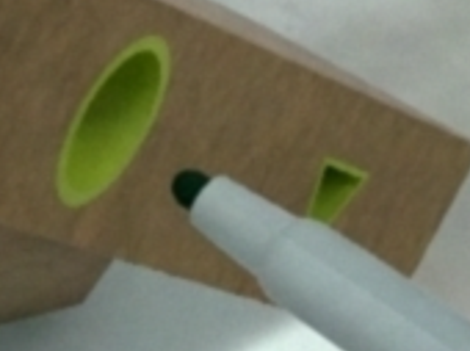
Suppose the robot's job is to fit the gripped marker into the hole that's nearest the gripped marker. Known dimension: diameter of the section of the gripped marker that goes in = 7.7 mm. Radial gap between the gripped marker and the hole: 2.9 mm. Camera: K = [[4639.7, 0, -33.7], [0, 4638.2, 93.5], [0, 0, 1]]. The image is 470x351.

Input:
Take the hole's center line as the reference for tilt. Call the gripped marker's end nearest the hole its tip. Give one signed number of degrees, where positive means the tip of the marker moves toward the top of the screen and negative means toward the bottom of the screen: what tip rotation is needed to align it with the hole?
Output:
-4
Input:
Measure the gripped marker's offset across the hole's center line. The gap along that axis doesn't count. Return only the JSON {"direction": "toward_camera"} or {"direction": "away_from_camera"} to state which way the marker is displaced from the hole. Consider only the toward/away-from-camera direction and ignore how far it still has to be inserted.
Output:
{"direction": "away_from_camera"}
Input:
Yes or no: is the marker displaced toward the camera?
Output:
No
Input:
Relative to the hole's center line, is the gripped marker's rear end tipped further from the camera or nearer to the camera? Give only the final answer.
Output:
nearer
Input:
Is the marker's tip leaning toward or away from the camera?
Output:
It's leaning away from the camera.
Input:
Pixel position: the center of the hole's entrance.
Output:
(113, 121)
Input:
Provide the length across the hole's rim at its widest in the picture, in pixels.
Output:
159
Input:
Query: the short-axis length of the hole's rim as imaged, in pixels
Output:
59
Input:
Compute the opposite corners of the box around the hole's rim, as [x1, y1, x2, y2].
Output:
[66, 50, 160, 192]
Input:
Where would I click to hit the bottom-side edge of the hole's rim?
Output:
(74, 190)
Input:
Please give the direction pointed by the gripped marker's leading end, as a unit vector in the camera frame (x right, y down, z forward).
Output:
[-0.74, -0.51, 0.44]
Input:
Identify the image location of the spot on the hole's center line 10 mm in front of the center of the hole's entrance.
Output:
(209, 175)
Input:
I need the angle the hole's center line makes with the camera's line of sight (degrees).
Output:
68
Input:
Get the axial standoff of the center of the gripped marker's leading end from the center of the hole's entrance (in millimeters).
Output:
4.6
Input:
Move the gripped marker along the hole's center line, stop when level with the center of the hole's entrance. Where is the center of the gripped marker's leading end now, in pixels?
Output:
(132, 153)
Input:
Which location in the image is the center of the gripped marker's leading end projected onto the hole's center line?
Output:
(157, 146)
